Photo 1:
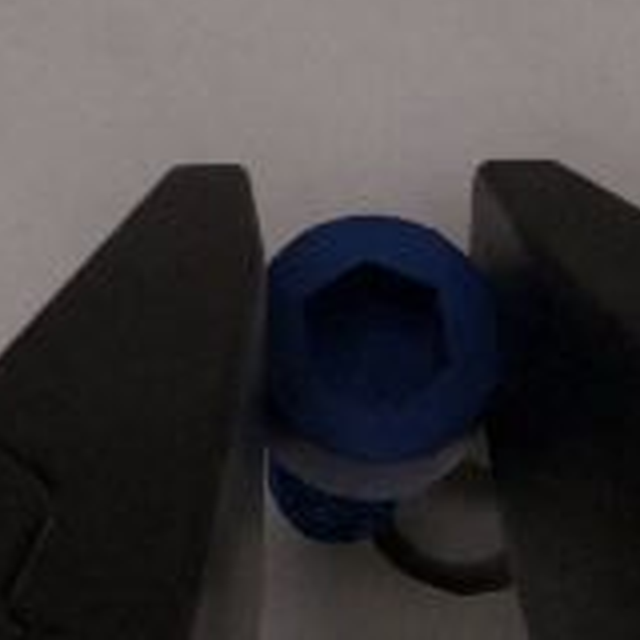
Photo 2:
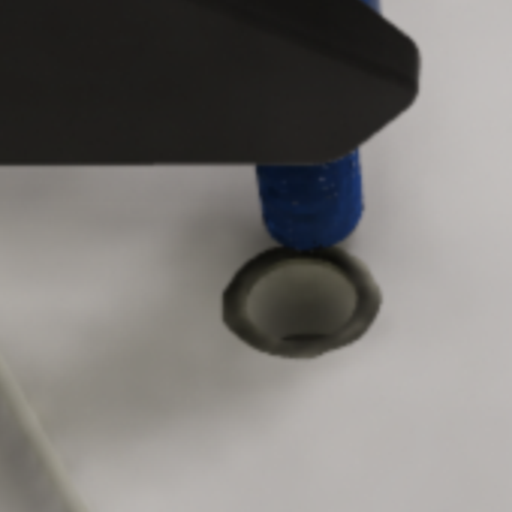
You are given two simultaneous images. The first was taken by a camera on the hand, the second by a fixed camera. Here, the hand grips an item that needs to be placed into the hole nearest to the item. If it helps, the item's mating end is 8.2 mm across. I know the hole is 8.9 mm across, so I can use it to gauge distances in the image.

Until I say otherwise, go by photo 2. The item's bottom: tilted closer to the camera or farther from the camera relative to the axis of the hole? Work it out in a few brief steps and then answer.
If it were straight, the item would be seen about 44° from end-on
It's seen about 37° from end-on
Its tail end leans 44 - 37 = 7° closer to the camera, so its bottom points farther from the camera
Final answer: farther

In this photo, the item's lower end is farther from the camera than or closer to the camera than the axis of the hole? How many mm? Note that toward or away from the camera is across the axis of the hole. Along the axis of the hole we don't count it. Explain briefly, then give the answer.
Photo 2: bottom at [312, 212], hole at [300, 299]
Photo 1: bottom at [333, 476], hole at [457, 488]
Let g be the gap along the axis, d the offset away from photo 2's camera, and s the offset to the right in photo 2
s ≈ 1.5 mm
In photo 2 it looks 7.1 mm out along the axis: 0.65 g + 0.76 d - 0.01 s = 7.1
In photo 1 it looks -7.5 mm across the axis (right is positive): -0.96 d - 0.28 s = -7.5
Solving: g = 2.3 mm, d = 7.4 mm
Final answer: farther, 7.4 mm

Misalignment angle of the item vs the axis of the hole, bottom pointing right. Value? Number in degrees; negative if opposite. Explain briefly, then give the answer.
Bottom at [312, 212]
10 mm back along its center line: [303, 135]
If it were straight, that would be at [307, 125]
The difference has a component of 3.8 px left
At about 12.98 px/mm, that's 3.8 / 12.98 = 0.3 mm
Its tail end leans asin(0.3 / 10) = 2° that way, so its bottom points right
Final answer: 2

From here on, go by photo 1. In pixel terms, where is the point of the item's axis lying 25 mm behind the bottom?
[371, 350]

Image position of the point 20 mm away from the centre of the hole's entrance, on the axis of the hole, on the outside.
[462, 390]

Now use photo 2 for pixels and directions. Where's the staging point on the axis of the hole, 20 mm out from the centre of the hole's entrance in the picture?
[286, 120]

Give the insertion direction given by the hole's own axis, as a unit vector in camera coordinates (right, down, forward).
[0.19, 0.63, 0.75]

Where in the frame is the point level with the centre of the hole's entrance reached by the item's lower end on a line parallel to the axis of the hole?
[314, 231]

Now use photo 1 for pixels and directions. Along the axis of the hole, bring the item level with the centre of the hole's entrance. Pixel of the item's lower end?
[334, 486]
